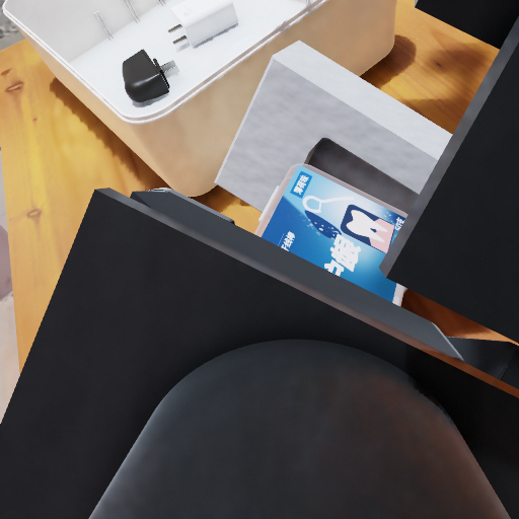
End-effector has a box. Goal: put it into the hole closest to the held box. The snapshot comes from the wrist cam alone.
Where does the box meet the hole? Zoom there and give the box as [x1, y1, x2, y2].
[230, 110, 510, 390]
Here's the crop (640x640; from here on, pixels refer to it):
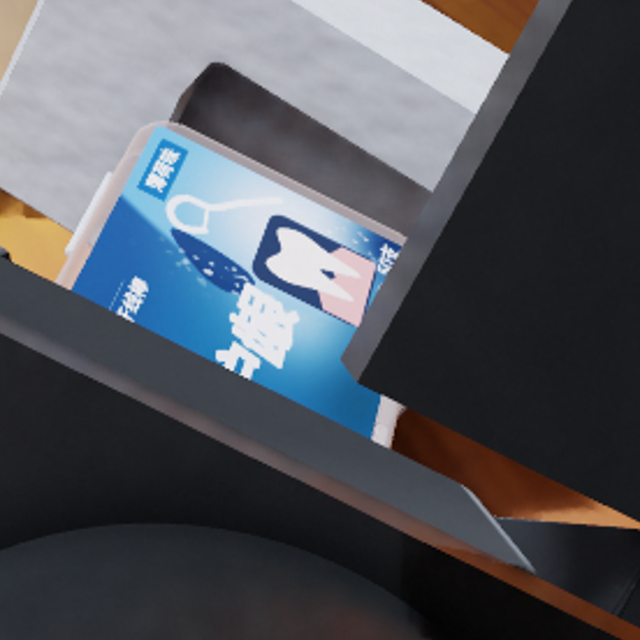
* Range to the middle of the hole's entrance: 23.2 cm
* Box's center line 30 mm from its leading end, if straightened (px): (225,300)

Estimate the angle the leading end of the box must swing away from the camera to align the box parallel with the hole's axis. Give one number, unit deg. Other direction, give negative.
15

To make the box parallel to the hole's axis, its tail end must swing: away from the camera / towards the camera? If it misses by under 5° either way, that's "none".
Towards
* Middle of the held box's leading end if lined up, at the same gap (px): (285,235)
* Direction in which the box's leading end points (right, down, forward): [0.34, -0.71, 0.62]
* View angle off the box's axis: 42°
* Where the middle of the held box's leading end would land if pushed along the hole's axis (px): (274,193)

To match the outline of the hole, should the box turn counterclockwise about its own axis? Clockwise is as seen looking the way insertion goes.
No

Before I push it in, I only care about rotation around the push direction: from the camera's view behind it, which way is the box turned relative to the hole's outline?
Counterclockwise

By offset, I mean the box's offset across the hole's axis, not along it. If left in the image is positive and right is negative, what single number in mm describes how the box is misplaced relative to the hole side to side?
+5.3 mm
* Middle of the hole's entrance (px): (298,201)
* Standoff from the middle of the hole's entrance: 15.5 mm
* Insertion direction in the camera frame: [0.33, -0.51, 0.79]
